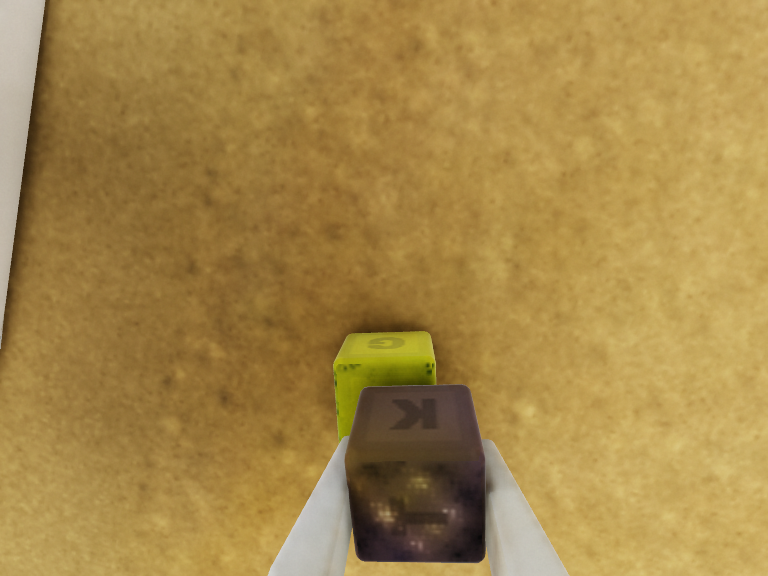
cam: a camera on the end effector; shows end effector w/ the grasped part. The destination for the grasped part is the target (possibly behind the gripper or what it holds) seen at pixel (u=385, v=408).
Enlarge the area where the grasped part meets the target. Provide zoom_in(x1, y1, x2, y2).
zoom_in(290, 296, 570, 576)
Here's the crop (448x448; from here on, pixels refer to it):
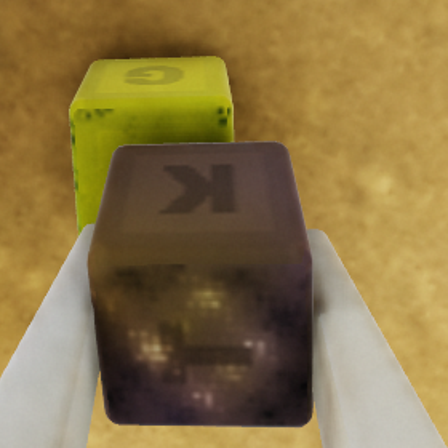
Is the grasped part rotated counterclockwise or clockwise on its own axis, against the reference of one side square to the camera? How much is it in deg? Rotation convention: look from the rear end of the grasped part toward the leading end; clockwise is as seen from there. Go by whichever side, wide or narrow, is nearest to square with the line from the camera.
3° counterclockwise
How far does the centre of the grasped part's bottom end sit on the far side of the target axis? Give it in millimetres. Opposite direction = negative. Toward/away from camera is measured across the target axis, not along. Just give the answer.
4.7
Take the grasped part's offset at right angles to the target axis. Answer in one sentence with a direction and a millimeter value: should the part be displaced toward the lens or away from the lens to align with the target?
It should be displaced 4.7 mm toward the lens.
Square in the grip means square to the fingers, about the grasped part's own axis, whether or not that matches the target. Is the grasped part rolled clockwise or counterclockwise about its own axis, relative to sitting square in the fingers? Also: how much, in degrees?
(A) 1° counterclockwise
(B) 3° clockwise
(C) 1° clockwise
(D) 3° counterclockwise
D
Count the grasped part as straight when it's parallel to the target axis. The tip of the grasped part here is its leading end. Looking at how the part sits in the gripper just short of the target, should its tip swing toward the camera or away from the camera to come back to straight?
Its tip should swing 8° away from the camera.
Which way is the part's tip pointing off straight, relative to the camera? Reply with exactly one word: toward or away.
toward
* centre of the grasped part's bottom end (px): (203, 212)
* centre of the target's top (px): (153, 179)
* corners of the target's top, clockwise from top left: (69, 106), (230, 102), (234, 251), (79, 253)
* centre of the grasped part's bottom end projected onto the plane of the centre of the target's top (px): (202, 202)
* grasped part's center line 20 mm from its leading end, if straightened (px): (205, 266)
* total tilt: 8°
